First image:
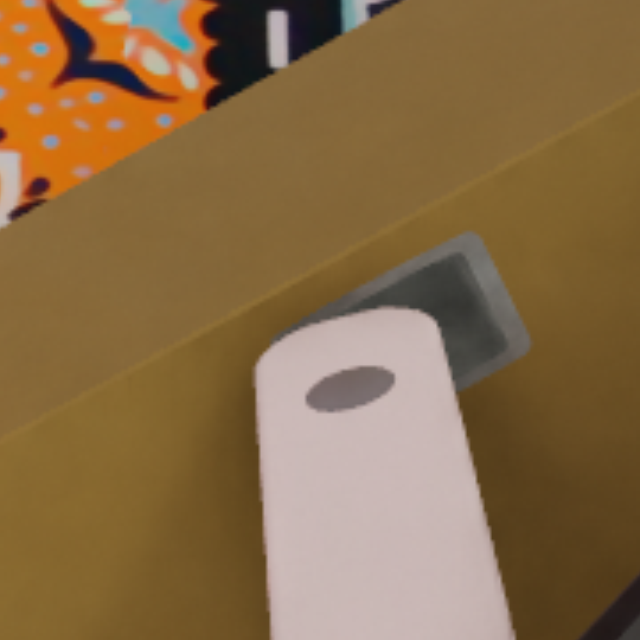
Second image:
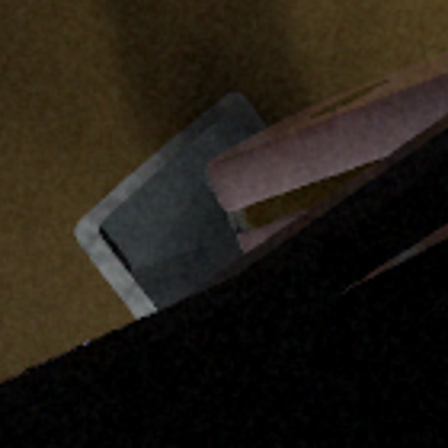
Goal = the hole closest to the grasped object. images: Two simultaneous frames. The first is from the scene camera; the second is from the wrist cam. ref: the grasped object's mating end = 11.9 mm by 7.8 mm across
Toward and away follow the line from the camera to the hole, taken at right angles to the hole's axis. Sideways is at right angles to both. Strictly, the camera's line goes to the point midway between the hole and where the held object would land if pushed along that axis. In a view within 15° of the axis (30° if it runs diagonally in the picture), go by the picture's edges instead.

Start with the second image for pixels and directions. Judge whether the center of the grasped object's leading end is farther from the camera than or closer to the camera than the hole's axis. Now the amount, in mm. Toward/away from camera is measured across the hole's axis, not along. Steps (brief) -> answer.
The second image: leading end at x=265, y=197, hole at x=204, y=218
The first image: leading end at x=353, y=365, hole at x=401, y=344
Let g be the gap along the axis, d the offset away from the second image's camera, and s the offset downward in the second image
s ≈ 0.1 mm
In the second image it looks 4.0 mm out along the axis: 0.49 g + 0.87 d = 4.0
In the first image it looks -0.3 mm out along the axis: 0.46 g - 0.31 d - 0.83 s = -0.3
Solving: g = 1.9 mm, d = 3.5 mm
So: 3.5 mm farther
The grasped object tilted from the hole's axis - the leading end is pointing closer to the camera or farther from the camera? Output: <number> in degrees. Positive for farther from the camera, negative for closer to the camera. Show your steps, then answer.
Leading end at x=265, y=197
10 mm back along its center line: x=365, y=161
If it were straight, that would be at x=347, y=166
The difference has a component of 19.4 px farther from the camera
At about 14.04 px/mm, that's 19.4 / 14.04 = 1.4 mm
Its rear end leans asin(1.4 / 10) = 8° that way, so its leading end points closer to the camera
So: -8
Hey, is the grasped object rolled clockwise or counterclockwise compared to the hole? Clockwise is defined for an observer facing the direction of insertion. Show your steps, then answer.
Across its leading end, its midline runs from x=238, y=142 to x=291, y=251
Matched to the hole, that would run from x=230, y=148 to x=299, y=245
So it's rolled about 12° clockwise
So: Clockwise
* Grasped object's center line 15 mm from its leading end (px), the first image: x=369, y=472
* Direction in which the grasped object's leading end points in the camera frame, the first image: [0.05, -0.50, 0.87]
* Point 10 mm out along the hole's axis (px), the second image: x=282, y=189
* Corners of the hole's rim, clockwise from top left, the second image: x=93, y=226, x=230, y=108, x=307, y=211, x=176, y=335
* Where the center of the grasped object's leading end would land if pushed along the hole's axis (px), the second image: x=251, y=202
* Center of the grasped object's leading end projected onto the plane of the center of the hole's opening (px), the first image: x=347, y=354
